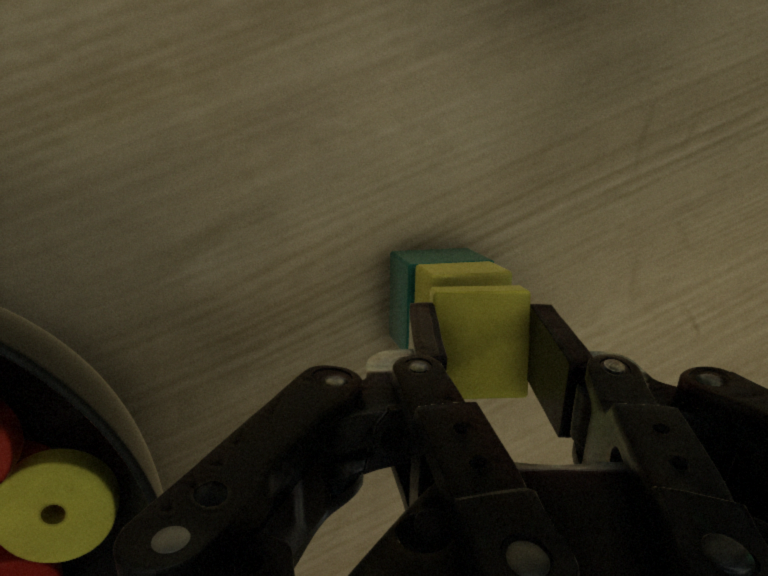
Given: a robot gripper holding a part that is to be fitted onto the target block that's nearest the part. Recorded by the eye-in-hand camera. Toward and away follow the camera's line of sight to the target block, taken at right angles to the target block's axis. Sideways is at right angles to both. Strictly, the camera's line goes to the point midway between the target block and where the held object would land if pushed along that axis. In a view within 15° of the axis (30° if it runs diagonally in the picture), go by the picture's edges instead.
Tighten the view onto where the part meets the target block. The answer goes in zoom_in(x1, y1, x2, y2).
zoom_in(390, 210, 600, 420)
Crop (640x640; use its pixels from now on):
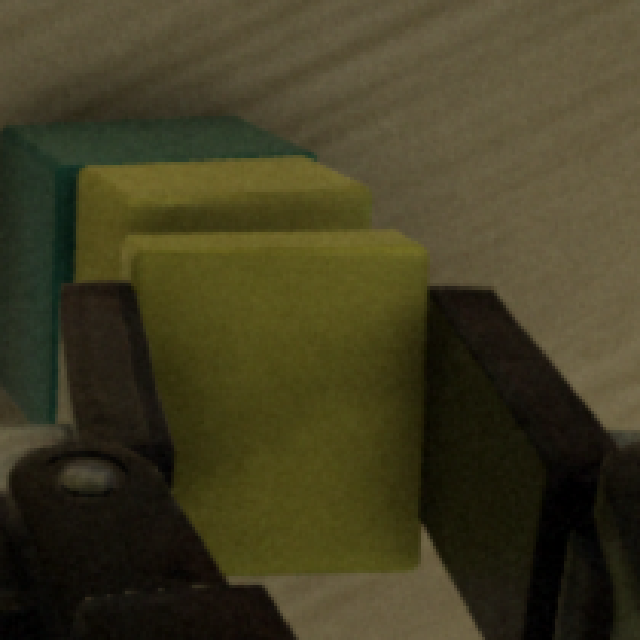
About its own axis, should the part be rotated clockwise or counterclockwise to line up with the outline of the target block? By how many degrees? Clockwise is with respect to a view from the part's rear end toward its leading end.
Clockwise, 1 degree
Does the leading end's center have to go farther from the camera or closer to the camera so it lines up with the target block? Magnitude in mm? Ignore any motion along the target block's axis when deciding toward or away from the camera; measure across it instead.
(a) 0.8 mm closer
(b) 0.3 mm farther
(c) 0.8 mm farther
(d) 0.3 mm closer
c
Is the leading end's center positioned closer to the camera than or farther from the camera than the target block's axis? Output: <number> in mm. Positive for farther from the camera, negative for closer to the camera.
-0.8
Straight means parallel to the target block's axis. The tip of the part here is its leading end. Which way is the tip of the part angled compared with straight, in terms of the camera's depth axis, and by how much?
Away from the camera, 14°
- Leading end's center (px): (258, 387)
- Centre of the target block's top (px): (246, 342)
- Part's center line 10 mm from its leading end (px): (278, 413)
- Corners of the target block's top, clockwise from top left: (126, 199), (378, 186), (356, 473), (114, 496)
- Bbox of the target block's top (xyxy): [114, 186, 378, 496]
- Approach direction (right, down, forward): [-0.26, -0.26, 0.93]
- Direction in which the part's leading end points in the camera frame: [-0.03, -0.16, 0.99]
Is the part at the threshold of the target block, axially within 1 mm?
No
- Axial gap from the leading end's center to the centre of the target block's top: 9.0 mm
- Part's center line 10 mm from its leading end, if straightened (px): (301, 423)
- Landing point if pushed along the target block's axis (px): (223, 358)
